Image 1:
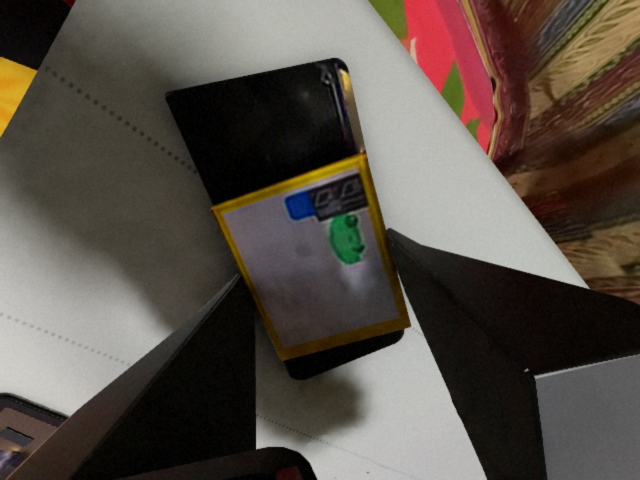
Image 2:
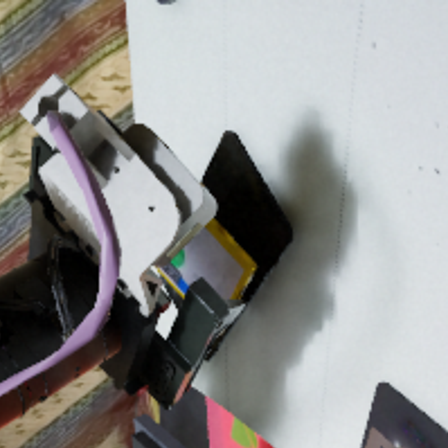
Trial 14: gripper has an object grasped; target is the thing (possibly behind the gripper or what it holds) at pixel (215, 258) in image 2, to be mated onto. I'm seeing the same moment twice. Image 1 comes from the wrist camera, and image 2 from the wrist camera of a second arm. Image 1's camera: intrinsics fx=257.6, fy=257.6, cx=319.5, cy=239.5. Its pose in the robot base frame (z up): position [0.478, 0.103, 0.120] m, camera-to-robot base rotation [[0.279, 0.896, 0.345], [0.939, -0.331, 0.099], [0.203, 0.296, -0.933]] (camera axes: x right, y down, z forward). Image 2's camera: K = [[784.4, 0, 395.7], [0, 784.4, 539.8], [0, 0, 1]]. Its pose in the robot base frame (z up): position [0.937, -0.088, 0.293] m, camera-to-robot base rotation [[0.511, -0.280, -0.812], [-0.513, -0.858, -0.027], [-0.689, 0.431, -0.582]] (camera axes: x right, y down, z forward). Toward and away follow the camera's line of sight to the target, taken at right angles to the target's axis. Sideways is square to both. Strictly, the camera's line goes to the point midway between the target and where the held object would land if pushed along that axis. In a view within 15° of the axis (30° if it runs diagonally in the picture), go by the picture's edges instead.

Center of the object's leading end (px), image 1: x=317, y=267
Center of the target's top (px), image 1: x=314, y=246
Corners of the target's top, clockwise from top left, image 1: x=161, y=94, x=344, y=44, x=407, y=339, x=293, y=386
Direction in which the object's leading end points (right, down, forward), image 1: [0.03, -0.31, 0.95]
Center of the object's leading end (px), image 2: x=203, y=262
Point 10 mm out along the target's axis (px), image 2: x=202, y=262
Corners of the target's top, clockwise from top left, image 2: x=226, y=123, x=293, y=236, x=206, y=363, x=154, y=276
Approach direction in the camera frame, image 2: [0.69, -0.43, 0.58]
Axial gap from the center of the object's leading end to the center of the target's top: 13 mm
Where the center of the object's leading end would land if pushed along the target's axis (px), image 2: x=219, y=257
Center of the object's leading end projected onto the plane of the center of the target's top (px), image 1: x=312, y=257
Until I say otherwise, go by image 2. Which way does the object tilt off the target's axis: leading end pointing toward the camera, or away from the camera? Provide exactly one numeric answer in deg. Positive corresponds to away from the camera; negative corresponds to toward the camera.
2
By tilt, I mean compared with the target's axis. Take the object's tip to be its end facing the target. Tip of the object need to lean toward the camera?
Yes
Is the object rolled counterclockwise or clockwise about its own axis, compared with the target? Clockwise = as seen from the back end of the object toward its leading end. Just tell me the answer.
Counterclockwise
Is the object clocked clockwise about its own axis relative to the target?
No
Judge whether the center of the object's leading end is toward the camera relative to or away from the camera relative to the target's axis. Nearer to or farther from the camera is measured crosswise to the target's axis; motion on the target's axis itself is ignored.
Toward
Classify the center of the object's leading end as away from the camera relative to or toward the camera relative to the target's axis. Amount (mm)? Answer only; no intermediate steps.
Toward, 6 mm
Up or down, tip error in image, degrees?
Up 13°
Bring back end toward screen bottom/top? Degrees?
Toward screen top, 13°
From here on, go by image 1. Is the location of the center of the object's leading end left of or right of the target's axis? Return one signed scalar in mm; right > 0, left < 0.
-3
